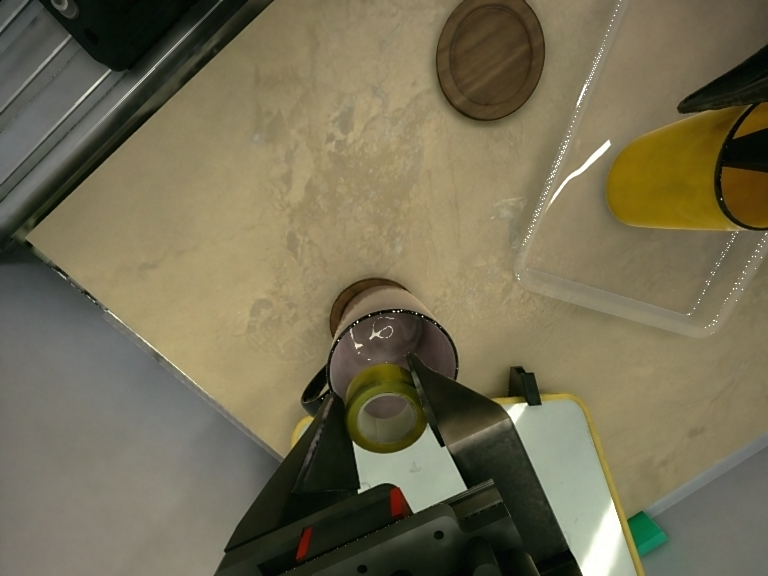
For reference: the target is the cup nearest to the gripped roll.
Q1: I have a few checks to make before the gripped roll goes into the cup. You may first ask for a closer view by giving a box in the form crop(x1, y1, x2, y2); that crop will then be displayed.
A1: crop(260, 240, 540, 520)
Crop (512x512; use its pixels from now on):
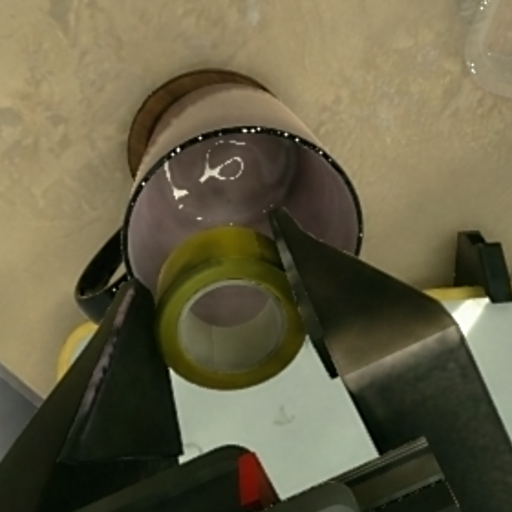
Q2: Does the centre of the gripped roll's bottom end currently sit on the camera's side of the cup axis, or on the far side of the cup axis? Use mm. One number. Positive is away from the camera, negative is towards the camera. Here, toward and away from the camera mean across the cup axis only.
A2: +5.6
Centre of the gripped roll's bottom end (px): [227, 289]
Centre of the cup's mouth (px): [244, 240]
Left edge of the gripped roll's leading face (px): [158, 301]
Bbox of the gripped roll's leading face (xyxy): [157, 226, 296, 348]
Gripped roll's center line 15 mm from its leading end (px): [231, 321]
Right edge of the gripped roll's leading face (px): [296, 277]
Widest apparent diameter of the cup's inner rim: 229 px
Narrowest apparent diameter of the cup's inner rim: 201 px
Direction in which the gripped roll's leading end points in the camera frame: [-0.07, -0.24, 0.97]
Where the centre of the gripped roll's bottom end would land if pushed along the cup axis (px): [223, 258]
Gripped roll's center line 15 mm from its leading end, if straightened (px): [231, 320]
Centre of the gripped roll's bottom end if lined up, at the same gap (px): [250, 270]
